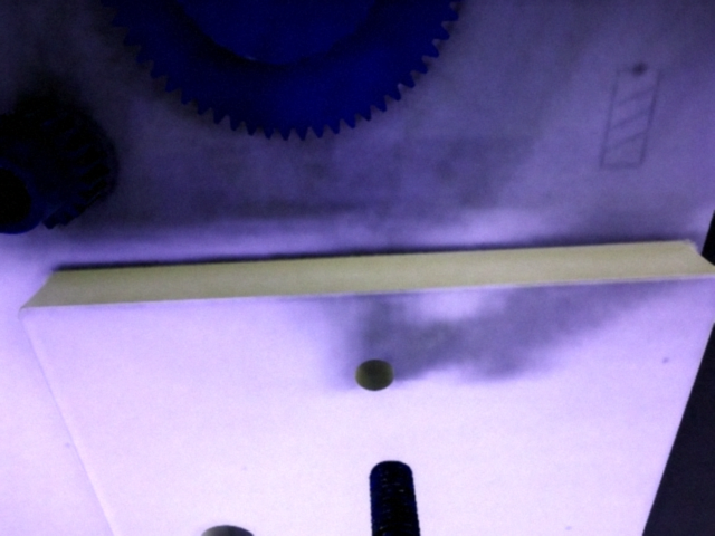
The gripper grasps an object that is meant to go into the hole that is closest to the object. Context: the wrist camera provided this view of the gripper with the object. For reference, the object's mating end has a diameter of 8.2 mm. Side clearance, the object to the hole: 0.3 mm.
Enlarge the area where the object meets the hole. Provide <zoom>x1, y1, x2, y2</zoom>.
<zoom>250, 246, 540, 536</zoom>
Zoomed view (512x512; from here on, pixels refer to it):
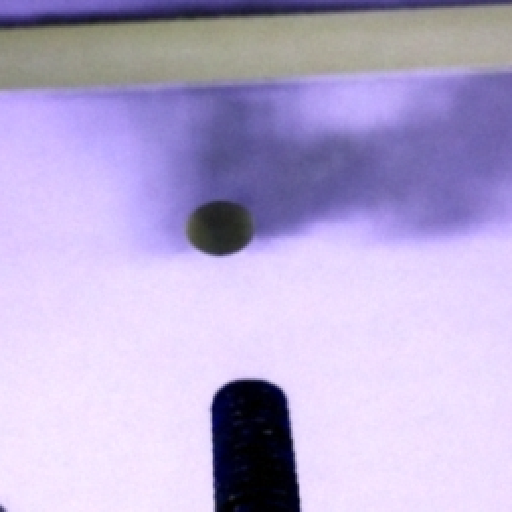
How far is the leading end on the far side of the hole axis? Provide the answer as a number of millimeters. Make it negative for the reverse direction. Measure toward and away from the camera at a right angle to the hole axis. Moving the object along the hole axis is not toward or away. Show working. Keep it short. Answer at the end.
Leading end at (248, 401), hole at (220, 229)
Gap along the axis ≈ 24.9 mm
Pushed straight in, it lands at (234, 245)
Its miss has a component of 16.9 px farther from the camera
Scale that way ≈ 5.92 px/mm
Offset = 16.9 / 5.92 = 2.9 mm
So: 2.9
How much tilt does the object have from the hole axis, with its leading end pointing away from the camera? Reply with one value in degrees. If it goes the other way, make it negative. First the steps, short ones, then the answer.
Leading end at (248, 401)
10 mm back along its center line: (254, 485)
If it were straight, that would be at (256, 485)
The difference has a component of 0.2 px farther from the camera
At about 6.56 px/mm, that's 0.2 / 6.56 = 0.0 mm
Its rear end leans asin(0.0 / 10) = 0° that way
So: 0
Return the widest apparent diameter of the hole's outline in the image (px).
70
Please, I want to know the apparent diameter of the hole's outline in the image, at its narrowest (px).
54
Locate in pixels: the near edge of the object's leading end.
(246, 374)
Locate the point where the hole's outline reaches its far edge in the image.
(222, 255)
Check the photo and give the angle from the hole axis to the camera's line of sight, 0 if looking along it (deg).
40
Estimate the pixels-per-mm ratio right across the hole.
7.7
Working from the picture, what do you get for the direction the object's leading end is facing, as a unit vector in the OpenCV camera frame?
[0.00, -0.48, 0.88]
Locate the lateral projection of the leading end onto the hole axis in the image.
(231, 384)
